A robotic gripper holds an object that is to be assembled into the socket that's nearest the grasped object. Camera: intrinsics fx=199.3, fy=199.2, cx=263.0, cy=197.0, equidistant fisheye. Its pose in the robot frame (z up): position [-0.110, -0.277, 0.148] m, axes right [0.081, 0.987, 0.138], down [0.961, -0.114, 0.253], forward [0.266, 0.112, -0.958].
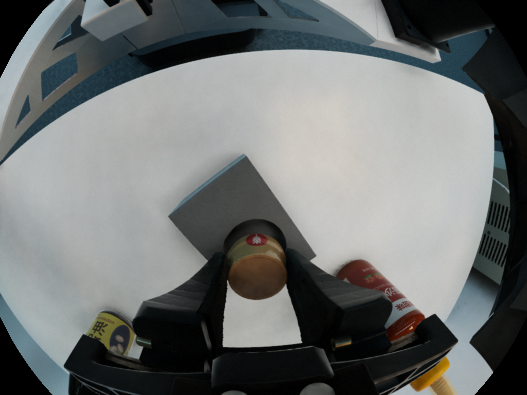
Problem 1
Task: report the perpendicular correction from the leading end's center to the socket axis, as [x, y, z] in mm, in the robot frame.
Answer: [-5.2, 0.6, 0.0]

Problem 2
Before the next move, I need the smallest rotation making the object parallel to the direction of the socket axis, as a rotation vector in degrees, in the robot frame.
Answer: [-3, 1, 0]

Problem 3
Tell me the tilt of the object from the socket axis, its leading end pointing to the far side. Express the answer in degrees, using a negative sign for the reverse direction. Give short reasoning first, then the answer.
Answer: If it were straight, the object would be seen about 33° from end-on
It's seen about 32° from end-on
Its tail end leans 33 - 32 = 1° to the near side, so its leading end points to the far side
Answer: 1

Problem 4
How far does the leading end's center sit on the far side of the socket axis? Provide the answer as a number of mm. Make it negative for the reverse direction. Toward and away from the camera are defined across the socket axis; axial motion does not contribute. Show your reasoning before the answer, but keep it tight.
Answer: Leading end at (255, 258), socket at (255, 248)
Gap along the axis ≈ 3.4 mm
Pushed straight in, it lands at (255, 255)
Its miss has a component of 6.9 px to the far side
Scale that way ≈ 1.33 px/mm
Offset = 6.9 / 1.33 = 5.2 mm
Answer: 5.2

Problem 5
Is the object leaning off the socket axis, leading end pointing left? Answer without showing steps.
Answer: no

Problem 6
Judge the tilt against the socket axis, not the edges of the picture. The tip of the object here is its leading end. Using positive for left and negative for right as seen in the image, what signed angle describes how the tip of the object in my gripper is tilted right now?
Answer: -3°

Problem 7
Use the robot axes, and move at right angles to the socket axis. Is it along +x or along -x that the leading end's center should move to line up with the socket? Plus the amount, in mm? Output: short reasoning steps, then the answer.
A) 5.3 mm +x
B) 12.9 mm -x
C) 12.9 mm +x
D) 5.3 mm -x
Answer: Move right ≈ 0.9 mm, along [-0.07, 1.00, 0.00]
Move to the far side ≈ -5.2 mm, along [1.00, 0.07, 0.00]
x: 0.9 × -0.07 + -5.2 × 1.0 = -5.3 mm
Answer: D

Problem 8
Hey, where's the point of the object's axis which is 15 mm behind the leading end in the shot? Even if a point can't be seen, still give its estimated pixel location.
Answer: (257, 272)

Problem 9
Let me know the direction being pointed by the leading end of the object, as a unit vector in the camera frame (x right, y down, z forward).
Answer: [-0.08, -0.25, 0.96]

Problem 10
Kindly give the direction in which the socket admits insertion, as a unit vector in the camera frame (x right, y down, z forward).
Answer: [-0.14, -0.25, 0.96]

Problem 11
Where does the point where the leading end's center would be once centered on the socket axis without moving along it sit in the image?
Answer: (256, 251)
